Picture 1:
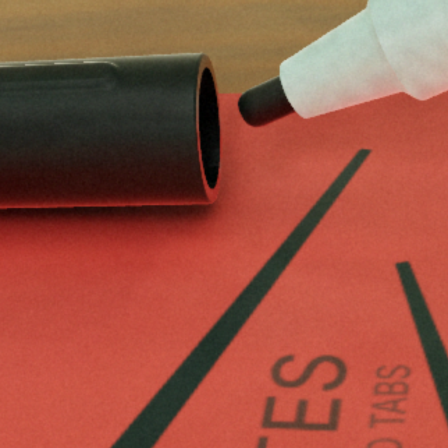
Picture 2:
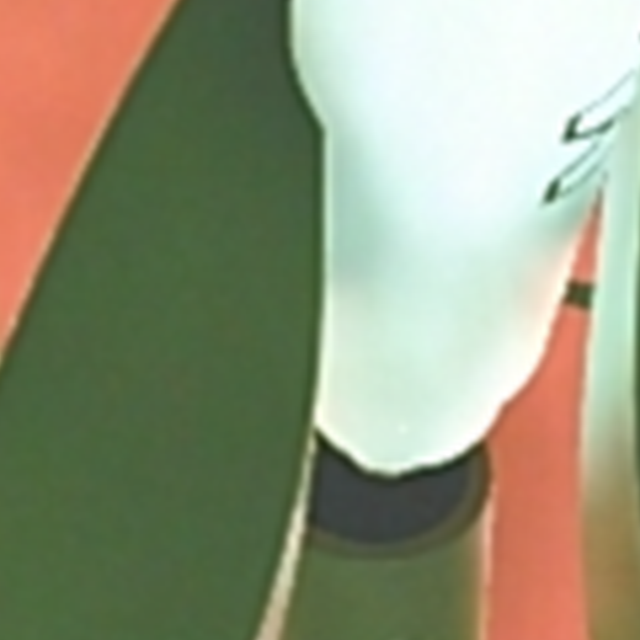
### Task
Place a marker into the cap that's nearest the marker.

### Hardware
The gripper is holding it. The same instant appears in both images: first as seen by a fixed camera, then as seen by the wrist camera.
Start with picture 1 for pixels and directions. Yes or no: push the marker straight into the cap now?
No. Swing the marker's tail end 20° down in the image and 15° away from the camera, pivoting on its leading end. Then guide it straight in.
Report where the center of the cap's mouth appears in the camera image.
(209, 128)
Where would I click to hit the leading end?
(244, 113)
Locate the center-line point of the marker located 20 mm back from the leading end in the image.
(418, 34)
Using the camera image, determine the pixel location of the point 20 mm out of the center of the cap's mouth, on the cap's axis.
(406, 121)
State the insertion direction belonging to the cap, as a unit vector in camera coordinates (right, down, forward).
[-1.00, 0.02, 0.07]
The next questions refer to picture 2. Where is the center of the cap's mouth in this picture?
(374, 467)
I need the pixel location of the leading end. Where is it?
(383, 450)
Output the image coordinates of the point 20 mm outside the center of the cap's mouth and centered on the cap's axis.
(375, 245)
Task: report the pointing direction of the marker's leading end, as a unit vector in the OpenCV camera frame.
[0.01, 0.43, 0.90]
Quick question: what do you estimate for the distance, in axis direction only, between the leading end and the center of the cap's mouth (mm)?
3.9 mm
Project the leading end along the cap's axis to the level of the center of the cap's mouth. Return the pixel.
(383, 490)
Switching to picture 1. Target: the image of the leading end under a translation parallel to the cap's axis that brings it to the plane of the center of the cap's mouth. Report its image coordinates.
(206, 114)
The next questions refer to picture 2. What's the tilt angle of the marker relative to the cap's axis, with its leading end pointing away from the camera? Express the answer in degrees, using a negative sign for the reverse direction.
25
